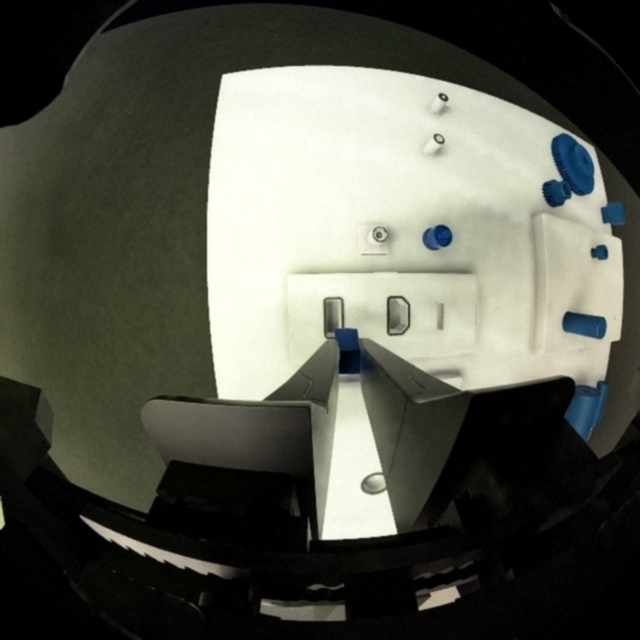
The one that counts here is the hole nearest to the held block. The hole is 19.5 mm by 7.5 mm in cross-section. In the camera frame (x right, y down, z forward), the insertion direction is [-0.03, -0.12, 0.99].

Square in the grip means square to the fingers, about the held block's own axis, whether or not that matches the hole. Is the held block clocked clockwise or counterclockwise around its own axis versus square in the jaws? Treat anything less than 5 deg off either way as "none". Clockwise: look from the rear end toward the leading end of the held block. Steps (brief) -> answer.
Across its leading end, its midline runs from [337, 346] to [351, 346]
Square in the fingers, that would run from [337, 346] to [351, 346]
So it's rolled about 0°
=> none
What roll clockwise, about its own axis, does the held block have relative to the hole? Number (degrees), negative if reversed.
+1
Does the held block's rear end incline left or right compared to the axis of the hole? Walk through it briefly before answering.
Leading end at [344, 346]
20 mm back along its center line: [347, 358]
If it were straight, that would be at [350, 357]
The difference has a component of 2.3 px left
At about 2.46 px/mm, that's 2.3 / 2.46 = 0.9 mm
Its rear end leans asin(0.9 / 20) = 3° that way, so its leading end points right
=> left
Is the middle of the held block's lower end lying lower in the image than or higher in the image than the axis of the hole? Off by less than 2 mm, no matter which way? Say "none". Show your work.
Leading end at [344, 346], hole at [333, 318]
Gap along the axis ≈ 22.4 mm
Pushed straight in, it lands at [339, 338]
Its miss has a component of 19.7 px toward the bottom of the picture
Scale that way ≈ 1.79 px/mm
Offset = 19.7 / 1.79 = 11.0 mm
=> lower
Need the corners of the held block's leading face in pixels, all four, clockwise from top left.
[337, 328], [351, 327], [351, 364], [337, 364]
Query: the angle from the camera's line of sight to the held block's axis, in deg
14
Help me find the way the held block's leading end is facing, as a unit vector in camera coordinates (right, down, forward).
[0.02, -0.14, 0.99]
